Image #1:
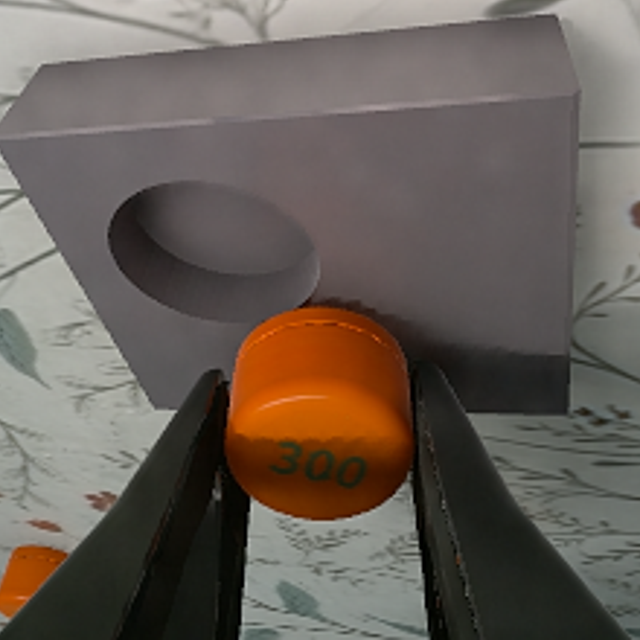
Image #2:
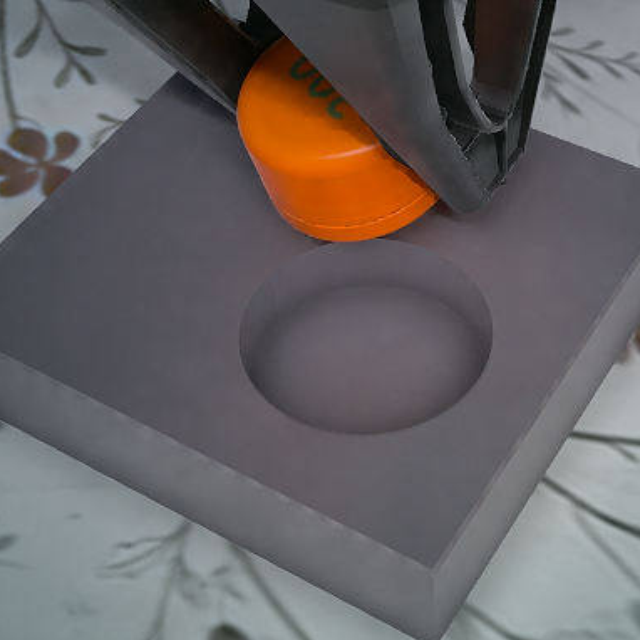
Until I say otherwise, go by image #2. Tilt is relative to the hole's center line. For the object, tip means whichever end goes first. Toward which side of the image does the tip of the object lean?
Right

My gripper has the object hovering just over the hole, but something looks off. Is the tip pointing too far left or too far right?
Too far right.

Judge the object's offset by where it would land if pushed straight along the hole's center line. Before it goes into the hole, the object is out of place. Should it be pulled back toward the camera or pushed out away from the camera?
Pulled back

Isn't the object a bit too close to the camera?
No

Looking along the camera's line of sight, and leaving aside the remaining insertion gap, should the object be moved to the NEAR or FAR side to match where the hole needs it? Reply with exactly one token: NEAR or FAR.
NEAR

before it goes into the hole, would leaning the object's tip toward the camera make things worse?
no

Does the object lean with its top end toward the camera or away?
toward
